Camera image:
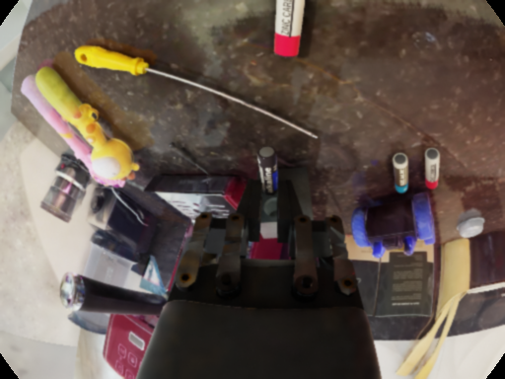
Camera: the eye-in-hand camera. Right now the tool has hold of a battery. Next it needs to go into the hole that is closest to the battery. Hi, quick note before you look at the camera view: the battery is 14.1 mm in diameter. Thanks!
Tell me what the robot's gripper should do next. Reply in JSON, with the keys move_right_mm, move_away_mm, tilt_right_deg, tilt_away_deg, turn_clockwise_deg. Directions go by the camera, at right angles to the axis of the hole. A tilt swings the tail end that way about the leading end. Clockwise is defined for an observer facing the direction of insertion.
{"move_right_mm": -0.2, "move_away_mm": -12.0, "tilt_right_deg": -4, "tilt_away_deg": -4, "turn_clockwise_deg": 0}
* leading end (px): x=270, y=190
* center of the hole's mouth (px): x=274, y=206
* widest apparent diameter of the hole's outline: 21 px
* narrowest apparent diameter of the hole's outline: 19 px
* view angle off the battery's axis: 34°
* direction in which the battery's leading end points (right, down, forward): [0.13, 0.57, 0.81]
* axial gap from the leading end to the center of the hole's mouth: 10.2 mm
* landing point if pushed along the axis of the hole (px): x=272, y=195
